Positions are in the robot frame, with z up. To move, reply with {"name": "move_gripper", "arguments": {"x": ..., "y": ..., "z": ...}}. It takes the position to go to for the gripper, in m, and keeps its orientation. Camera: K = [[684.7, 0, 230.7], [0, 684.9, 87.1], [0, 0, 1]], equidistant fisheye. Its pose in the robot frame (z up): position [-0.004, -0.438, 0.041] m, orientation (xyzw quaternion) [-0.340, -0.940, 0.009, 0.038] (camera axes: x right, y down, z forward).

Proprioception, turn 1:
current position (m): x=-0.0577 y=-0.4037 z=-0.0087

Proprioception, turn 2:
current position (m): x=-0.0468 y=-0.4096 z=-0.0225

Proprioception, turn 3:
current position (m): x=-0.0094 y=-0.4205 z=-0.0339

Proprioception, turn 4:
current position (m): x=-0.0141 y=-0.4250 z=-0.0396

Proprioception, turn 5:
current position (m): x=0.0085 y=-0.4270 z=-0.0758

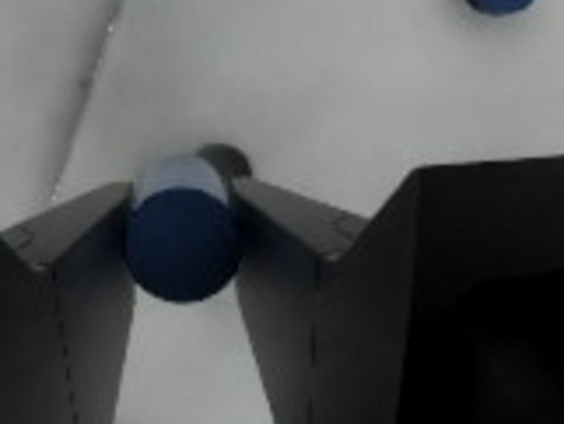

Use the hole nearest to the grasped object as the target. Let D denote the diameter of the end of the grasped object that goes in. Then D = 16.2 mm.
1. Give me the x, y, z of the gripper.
x=0.0085 y=-0.4270 z=-0.0758
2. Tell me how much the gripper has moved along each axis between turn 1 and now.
x=0.0662 y=-0.0233 z=-0.0671
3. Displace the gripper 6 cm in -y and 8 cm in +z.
{"name": "move_gripper", "arguments": {"x": 0.0085, "y": -0.4870, "z": 0.0042}}
